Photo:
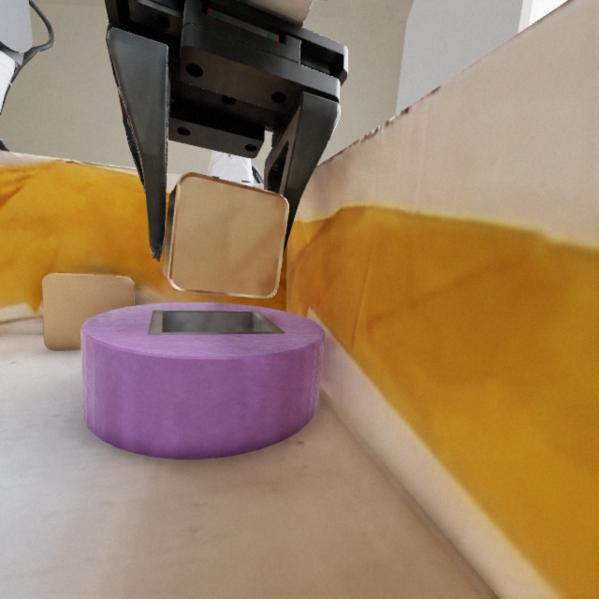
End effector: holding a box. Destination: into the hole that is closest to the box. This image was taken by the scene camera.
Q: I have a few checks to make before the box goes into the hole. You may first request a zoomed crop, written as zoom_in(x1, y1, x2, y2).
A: zoom_in(60, 100, 330, 370)
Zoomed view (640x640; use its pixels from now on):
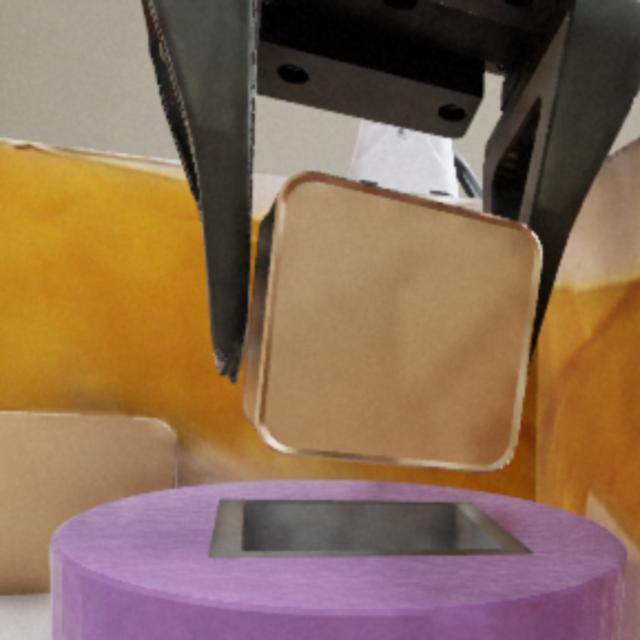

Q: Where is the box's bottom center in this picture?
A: (370, 453)

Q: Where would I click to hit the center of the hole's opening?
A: (366, 524)

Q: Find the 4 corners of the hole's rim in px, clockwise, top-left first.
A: (243, 502), (456, 505), (506, 548), (238, 551)

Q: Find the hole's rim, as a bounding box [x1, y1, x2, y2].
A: [238, 502, 506, 551]

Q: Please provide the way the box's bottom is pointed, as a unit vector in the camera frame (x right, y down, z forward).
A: [-0.14, 0.98, 0.11]

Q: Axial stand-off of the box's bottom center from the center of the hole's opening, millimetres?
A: 15.3 mm

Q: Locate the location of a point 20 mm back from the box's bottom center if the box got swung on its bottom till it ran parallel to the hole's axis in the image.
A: (375, 351)

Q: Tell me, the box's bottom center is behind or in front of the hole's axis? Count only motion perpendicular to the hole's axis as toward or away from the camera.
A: In front

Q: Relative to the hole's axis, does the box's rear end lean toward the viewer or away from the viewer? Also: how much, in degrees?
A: 1° away

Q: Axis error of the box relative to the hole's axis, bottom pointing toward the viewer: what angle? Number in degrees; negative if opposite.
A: +1

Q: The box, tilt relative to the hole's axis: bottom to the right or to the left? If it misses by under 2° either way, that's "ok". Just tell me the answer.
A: Left

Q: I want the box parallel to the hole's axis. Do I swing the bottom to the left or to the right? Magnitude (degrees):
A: 4° right

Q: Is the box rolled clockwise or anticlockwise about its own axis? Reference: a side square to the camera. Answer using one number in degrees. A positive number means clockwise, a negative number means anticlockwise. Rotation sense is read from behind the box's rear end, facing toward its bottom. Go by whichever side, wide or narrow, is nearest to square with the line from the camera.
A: -12

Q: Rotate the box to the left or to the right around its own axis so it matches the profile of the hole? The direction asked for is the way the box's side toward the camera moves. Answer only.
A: Left

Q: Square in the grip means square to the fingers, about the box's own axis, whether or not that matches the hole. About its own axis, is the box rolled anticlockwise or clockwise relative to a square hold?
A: Anticlockwise
